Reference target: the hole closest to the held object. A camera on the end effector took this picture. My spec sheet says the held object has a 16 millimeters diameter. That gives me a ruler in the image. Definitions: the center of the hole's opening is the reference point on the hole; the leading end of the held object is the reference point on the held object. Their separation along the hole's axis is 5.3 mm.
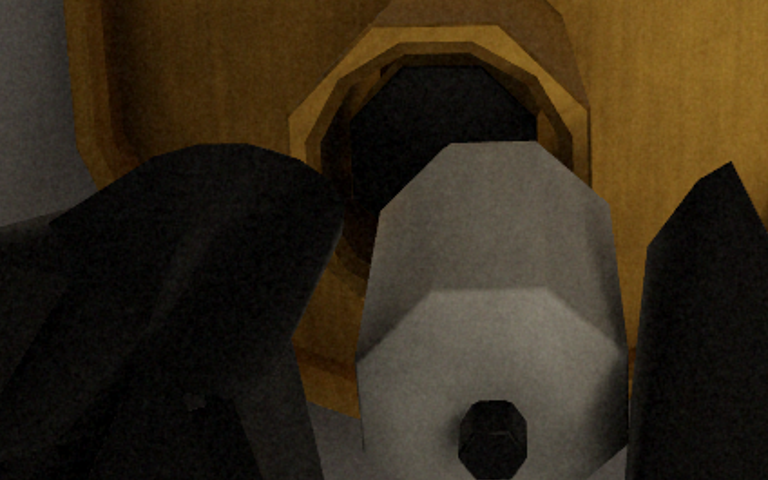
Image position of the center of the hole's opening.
(440, 174)
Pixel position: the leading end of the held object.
(497, 228)
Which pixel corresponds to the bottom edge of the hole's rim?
(442, 297)
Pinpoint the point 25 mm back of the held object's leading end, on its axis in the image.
(493, 436)
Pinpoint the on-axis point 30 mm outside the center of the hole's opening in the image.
(412, 287)
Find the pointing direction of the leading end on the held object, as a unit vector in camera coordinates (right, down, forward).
[-0.02, -0.46, 0.89]
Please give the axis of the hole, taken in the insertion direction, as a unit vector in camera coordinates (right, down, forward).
[-0.02, -0.22, 0.97]
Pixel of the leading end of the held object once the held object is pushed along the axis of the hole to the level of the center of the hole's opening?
(498, 211)
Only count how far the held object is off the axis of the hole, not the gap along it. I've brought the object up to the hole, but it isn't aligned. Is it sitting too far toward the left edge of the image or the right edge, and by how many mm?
The right edge, 4.4 mm
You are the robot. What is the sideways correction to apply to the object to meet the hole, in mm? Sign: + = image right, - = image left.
-4.4 mm
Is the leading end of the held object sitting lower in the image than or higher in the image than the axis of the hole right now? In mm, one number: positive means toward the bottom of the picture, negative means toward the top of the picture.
2.9
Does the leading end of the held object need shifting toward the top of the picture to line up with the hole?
yes
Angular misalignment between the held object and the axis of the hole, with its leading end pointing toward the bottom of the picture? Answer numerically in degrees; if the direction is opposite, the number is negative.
-14
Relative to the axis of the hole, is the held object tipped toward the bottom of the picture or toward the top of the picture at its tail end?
down
